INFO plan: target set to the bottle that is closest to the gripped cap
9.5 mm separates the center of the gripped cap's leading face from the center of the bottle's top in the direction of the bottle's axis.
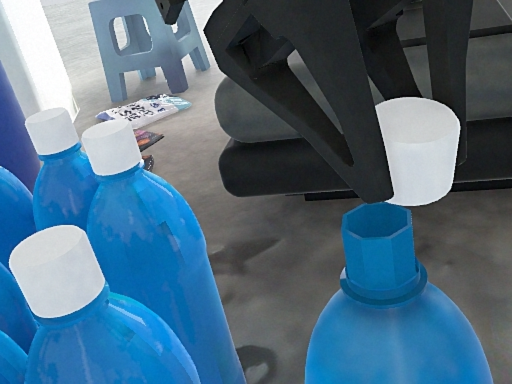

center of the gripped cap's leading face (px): (406, 177)
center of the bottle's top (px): (376, 220)
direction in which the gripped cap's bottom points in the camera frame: [0.11, 0.77, 0.62]
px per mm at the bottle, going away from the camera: 1.5
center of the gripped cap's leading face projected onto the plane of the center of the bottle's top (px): (408, 200)
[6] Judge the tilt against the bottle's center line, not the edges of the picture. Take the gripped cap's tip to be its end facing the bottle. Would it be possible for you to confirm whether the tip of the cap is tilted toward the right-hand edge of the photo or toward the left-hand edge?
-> It is tilted toward the left-hand edge.
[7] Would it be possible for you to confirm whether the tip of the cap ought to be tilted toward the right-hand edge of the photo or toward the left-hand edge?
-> It ought to be tilted toward the right-hand edge.
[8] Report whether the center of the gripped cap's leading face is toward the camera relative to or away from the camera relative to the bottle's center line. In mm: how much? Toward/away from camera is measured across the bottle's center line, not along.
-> 11.2 mm away
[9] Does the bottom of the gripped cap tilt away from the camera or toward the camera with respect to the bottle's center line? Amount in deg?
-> 9.7 deg away
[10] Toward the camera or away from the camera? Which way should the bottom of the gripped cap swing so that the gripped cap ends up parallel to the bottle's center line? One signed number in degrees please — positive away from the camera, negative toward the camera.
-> -9.7
